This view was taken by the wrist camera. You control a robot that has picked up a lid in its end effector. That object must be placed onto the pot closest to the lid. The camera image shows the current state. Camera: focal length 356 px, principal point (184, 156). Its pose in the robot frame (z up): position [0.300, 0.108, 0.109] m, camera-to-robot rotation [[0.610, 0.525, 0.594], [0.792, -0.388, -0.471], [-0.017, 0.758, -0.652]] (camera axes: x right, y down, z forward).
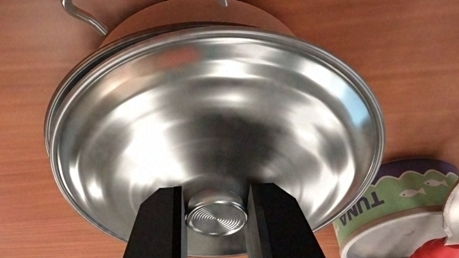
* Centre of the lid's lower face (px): (213, 172)
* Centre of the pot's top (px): (200, 164)
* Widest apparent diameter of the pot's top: 320 px
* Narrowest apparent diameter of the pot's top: 212 px
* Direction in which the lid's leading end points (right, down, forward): [0.00, -0.72, 0.69]
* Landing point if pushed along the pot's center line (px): (212, 153)
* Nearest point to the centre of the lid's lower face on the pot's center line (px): (200, 183)
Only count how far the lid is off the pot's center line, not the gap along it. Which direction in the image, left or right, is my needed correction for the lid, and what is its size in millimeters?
Left, 4 mm
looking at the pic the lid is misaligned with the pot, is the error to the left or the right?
to the right
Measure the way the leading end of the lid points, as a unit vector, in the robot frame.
[0.04, -0.04, -1.00]
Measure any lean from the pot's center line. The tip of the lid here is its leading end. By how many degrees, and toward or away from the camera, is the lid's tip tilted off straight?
3 degrees, away from the camera.
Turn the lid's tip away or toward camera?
toward
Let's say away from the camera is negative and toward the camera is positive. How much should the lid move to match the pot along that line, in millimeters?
-5 mm
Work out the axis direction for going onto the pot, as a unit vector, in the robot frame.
[0.00, 0.00, -1.00]
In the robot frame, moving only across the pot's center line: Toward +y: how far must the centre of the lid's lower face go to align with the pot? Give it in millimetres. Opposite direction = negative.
-6
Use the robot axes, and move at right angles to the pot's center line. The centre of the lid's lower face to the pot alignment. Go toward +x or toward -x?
+x
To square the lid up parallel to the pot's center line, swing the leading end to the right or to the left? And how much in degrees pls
1° right
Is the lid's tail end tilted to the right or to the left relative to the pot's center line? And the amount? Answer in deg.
1° right
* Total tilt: 3°
